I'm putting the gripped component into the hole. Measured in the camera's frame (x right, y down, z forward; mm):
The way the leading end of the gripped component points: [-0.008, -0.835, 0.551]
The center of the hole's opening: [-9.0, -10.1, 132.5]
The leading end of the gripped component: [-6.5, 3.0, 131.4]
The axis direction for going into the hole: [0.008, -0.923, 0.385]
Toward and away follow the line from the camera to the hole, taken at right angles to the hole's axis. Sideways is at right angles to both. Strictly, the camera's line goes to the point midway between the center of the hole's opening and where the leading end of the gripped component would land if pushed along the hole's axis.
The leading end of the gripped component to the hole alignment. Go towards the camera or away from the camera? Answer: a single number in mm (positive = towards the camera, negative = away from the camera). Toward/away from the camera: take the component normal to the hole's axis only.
3.8
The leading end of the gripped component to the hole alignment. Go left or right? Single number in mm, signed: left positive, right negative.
2.9
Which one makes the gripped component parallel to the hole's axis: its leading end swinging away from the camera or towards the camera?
Towards
